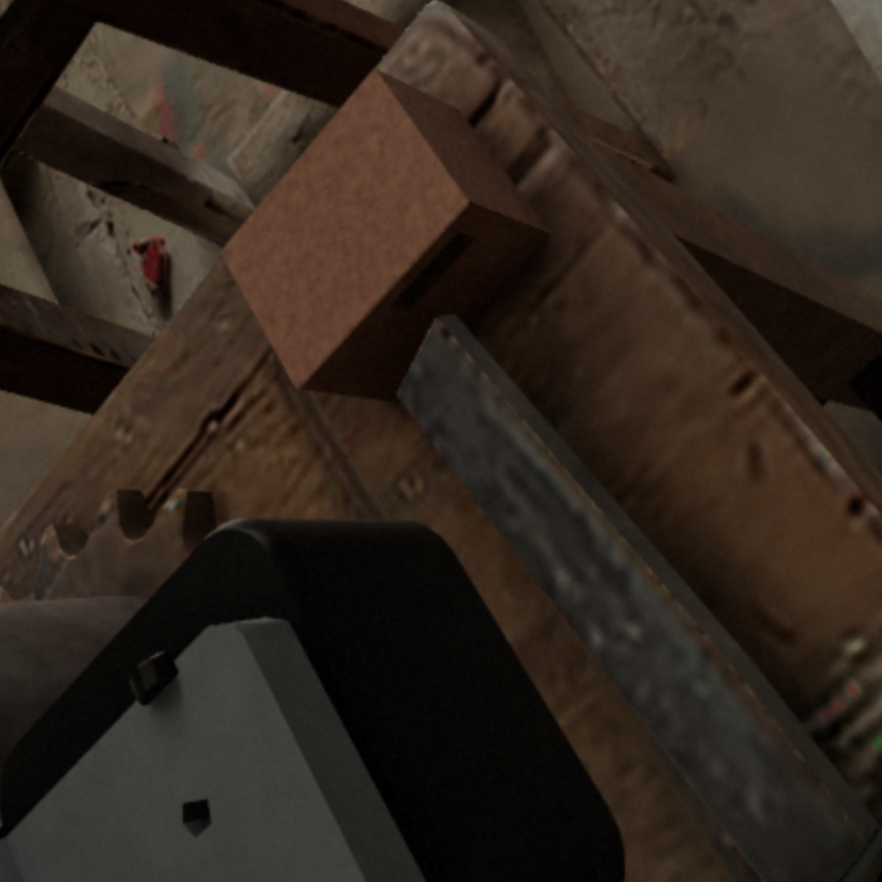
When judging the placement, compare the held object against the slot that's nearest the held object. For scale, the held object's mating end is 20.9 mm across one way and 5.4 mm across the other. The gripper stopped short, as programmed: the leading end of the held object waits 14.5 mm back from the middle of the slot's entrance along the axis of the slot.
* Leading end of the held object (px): (423, 351)
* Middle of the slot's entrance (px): (433, 272)
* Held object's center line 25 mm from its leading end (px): (496, 443)
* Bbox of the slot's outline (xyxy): [390, 231, 476, 310]
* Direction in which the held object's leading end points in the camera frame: [-0.61, -0.69, 0.38]
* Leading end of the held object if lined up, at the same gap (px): (467, 324)
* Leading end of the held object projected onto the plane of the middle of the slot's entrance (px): (390, 298)
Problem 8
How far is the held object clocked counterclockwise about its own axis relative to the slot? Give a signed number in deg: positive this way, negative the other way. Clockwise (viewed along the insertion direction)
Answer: 14
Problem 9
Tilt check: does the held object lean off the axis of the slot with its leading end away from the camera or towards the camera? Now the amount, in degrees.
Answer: 2° towards
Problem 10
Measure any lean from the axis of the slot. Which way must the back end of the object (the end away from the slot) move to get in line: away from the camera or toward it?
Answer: Toward it
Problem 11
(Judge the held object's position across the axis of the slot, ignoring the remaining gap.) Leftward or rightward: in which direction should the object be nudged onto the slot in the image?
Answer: Rightward
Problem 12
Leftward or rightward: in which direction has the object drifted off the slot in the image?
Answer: Leftward
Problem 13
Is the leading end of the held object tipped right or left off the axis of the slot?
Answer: Left
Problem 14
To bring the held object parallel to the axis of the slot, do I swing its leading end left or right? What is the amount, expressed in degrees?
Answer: 5° right
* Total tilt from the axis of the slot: 6°
